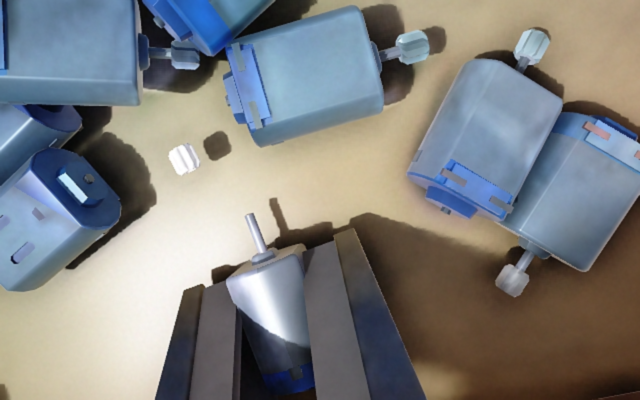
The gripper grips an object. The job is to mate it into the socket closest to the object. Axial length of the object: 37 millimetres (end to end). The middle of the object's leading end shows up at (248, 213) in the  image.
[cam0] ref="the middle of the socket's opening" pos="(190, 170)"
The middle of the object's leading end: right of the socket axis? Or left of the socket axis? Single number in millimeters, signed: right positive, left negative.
6.2

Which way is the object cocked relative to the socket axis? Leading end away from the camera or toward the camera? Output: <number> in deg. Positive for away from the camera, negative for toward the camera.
-1.2

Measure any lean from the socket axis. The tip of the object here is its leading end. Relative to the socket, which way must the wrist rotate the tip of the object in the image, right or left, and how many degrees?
Left, 6.2 degrees

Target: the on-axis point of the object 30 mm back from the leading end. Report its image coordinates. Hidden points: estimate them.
(302, 352)

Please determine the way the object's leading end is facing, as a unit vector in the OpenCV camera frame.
[-0.36, -0.93, -0.03]

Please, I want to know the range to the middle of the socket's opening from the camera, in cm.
10.0 cm

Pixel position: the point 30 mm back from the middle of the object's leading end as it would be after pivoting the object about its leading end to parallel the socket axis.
(317, 346)

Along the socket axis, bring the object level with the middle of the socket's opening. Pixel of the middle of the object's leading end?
(219, 156)

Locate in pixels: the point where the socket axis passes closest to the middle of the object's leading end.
(220, 227)
